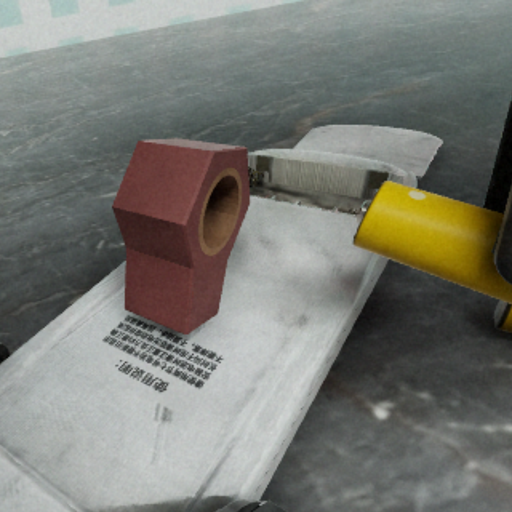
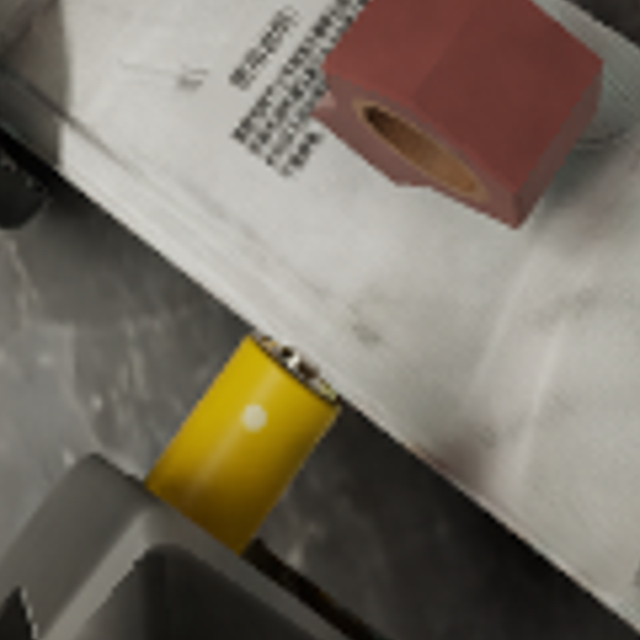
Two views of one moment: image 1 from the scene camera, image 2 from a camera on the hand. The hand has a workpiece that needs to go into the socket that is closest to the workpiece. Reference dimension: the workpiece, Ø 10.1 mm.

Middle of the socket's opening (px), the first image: (221, 212)
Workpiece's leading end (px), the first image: (360, 210)
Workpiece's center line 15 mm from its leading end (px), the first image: (478, 249)
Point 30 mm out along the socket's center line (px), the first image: (415, 256)
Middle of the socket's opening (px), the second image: (419, 150)
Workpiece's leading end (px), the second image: (305, 356)
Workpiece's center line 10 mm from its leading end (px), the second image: (234, 455)
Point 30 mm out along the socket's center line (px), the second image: (227, 426)
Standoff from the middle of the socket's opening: 21 mm
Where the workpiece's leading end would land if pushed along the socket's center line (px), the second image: (442, 155)
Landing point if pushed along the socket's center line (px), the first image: (227, 186)
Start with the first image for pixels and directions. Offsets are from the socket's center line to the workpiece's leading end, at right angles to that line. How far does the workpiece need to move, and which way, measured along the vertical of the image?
5 mm toward the bottom
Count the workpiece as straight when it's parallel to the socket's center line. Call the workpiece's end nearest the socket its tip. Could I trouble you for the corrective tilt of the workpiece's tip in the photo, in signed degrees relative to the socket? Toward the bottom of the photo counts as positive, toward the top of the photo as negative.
+8°
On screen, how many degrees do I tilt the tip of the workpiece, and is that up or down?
8°, down
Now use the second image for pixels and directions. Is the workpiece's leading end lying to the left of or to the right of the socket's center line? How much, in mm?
Right, 2 mm
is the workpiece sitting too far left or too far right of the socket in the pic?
too far right
